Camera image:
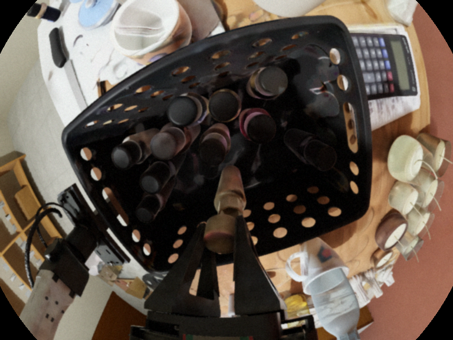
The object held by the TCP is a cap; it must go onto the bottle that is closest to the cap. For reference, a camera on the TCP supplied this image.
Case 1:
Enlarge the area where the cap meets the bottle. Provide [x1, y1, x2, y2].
[170, 180, 270, 280]
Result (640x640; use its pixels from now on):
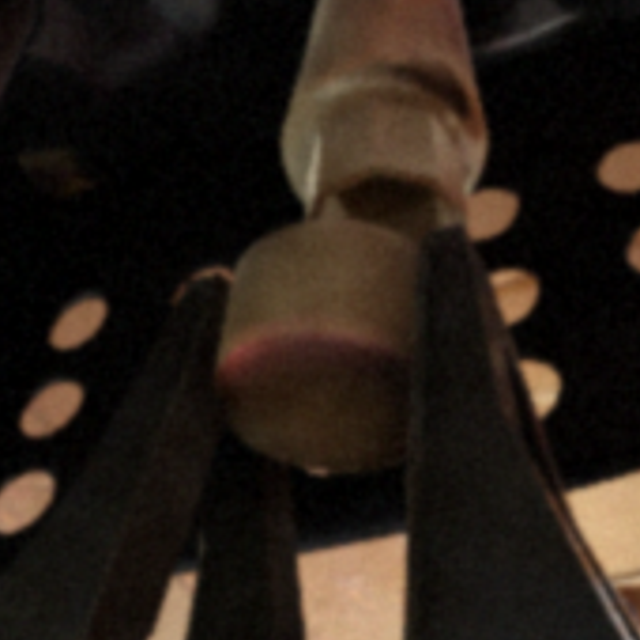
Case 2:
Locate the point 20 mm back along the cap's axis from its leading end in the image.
x=325, y=414
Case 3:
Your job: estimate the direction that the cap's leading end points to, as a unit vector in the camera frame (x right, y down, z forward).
[0.07, -0.44, 0.90]
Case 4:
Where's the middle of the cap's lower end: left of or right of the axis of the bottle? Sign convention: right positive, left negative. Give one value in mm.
-5.5
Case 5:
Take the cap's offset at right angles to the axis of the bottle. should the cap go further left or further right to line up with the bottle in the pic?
further right
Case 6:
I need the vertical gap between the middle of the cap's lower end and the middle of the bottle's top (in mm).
12.6 mm
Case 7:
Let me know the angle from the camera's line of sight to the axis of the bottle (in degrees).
38°
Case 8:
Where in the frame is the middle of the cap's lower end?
x=341, y=293
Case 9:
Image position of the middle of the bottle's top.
x=384, y=233
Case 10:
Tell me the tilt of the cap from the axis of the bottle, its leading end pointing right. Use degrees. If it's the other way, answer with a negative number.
4
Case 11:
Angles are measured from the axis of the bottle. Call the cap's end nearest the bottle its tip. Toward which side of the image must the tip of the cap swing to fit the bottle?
Left
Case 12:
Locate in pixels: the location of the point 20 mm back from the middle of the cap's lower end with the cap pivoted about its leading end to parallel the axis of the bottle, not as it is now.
x=337, y=408
